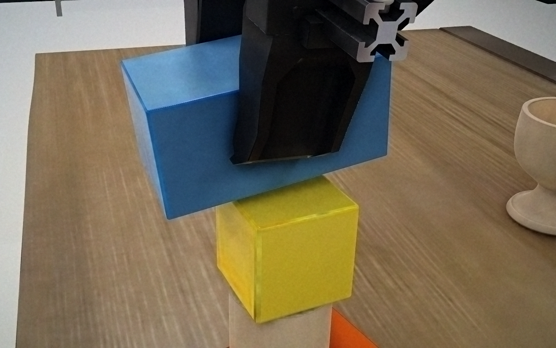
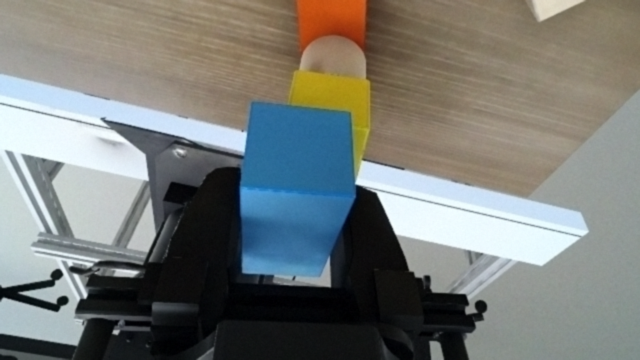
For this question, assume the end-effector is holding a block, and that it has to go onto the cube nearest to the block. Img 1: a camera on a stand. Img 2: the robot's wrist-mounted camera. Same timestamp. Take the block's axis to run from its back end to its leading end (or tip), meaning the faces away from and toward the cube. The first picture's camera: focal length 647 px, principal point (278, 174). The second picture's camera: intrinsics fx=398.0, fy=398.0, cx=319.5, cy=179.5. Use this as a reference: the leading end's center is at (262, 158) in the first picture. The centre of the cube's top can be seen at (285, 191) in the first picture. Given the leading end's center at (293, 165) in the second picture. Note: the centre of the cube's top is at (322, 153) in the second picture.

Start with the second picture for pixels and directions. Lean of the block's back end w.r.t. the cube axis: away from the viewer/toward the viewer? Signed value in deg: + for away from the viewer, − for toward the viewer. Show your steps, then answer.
Leading end at (293, 165)
20 mm back along its center line: (290, 215)
If it were straight, that would be at (285, 210)
The difference has a component of 4.8 px away from the viewer
At about 1.82 px/mm, that's 4.8 / 1.82 = 2.6 mm
Its back end leans asin(2.6 / 20) = 7° that way, so its leading end points toward the viewer
Answer: 7

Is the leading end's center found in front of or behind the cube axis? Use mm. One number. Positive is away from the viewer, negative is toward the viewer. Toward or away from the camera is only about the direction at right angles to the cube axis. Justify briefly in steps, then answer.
The second picture: leading end at (293, 165), cube at (322, 153)
The first picture: leading end at (262, 158), cube at (285, 191)
Let g be the gap along the axis, d the offset away from the second picture's camera, and s the offset to the right in the second picture
s ≈ -10.0 mm
In the second picture it looks 5.4 mm out along the axis: 0.7 g + 0.71 d + 0.03 s = 5.4
In the first picture it looks 8.9 mm out along the axis: 0.88 g - 0.2 d - 0.43 s = 8.9
Solving: g = 5.8 mm, d = 2.3 mm
Answer: 2.3

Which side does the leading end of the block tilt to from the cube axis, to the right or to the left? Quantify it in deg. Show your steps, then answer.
Leading end at (293, 165)
20 mm back along its center line: (290, 215)
If it were straight, that would be at (285, 210)
The difference has a component of 6.1 px to the right
At about 3.07 px/mm, that's 6.1 / 3.07 = 2.0 mm
Its back end leans asin(2.0 / 20) = 6° that way, so its leading end points to the left
Answer: Left, 6°

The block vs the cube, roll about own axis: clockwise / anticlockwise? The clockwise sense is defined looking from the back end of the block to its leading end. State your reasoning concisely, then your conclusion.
Across its leading end, its midline runs from (250, 161) to (334, 169)
Matched to the cube, that would run from (250, 163) to (334, 167)
So it's rolled about 4° clockwise
Answer: Clockwise
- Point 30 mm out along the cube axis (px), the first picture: (288, 83)
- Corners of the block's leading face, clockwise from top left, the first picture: (140, 159), (338, 107), (389, 156), (167, 221)
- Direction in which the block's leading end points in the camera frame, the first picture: [0.06, 0.82, 0.57]
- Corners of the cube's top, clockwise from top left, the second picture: (283, 116), (371, 127), (356, 185), (281, 175)
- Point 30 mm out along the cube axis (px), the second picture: (315, 220)
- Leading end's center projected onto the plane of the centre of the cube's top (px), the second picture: (295, 154)
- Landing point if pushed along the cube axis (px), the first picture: (262, 177)
